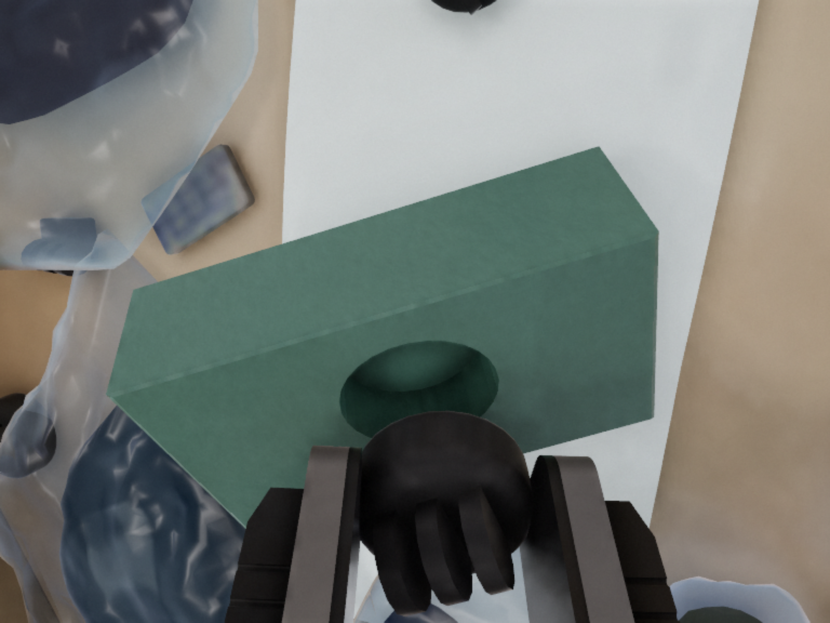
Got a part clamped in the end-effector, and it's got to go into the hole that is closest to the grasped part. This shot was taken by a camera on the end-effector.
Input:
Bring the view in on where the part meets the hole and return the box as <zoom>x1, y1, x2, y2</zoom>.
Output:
<zoom>210, 133, 700, 623</zoom>
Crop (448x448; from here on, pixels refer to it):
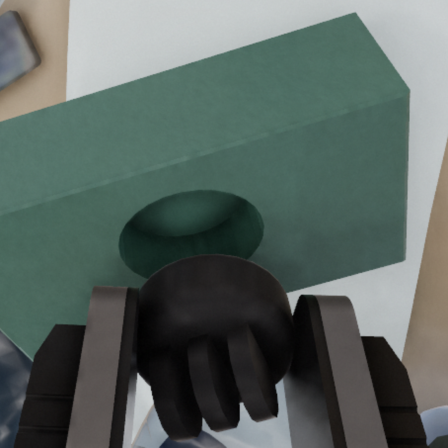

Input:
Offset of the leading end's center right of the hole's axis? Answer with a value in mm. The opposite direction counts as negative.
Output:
1

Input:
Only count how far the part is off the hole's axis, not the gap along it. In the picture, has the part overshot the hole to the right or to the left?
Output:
It has overshot to the right.

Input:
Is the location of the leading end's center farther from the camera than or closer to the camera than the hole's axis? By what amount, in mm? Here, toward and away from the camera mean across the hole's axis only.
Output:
1 mm farther

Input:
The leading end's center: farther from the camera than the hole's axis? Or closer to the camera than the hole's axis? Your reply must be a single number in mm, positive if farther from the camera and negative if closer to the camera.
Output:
1

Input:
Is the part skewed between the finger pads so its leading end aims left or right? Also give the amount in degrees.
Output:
0°

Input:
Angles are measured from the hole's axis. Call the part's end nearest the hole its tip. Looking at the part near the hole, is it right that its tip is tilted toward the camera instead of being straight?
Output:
No

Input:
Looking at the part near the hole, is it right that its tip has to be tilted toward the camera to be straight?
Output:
Yes
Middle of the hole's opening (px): (192, 240)
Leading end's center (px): (211, 312)
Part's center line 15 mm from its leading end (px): (214, 386)
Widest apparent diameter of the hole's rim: 147 px
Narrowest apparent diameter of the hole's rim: 91 px
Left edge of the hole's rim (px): (119, 255)
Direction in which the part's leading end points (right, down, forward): [0.00, -0.52, 0.86]

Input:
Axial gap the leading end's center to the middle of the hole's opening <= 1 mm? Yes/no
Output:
No
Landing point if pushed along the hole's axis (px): (197, 244)
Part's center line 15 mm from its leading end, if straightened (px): (228, 397)
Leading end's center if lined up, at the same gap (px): (205, 309)
